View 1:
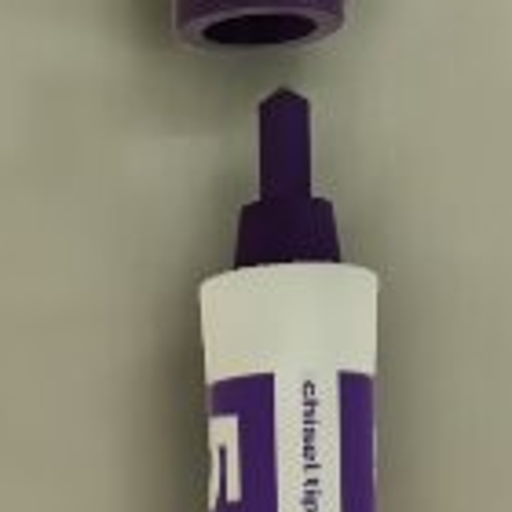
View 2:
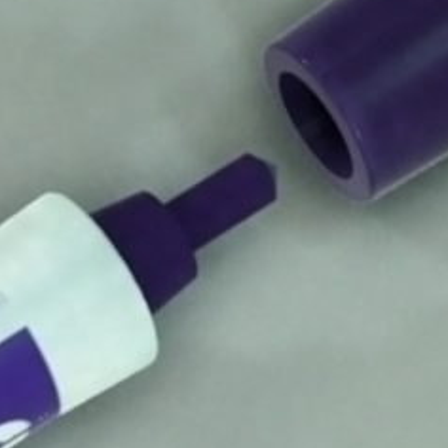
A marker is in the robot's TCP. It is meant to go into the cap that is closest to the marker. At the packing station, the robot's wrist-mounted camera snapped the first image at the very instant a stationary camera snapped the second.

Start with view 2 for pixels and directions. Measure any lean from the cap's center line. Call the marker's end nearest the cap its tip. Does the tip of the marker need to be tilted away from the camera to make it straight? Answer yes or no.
no
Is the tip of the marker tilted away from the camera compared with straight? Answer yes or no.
yes
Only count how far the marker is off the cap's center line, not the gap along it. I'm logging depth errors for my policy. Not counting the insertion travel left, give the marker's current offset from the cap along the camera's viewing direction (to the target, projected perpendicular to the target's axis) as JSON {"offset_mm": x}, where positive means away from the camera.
{"offset_mm": -3}
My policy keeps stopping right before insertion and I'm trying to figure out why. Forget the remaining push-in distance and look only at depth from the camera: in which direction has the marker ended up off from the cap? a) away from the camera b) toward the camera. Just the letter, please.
b
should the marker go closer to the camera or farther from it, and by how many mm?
farther from the camera, 3 mm
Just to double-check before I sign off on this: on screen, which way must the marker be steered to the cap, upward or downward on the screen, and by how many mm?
Upward, 1 mm
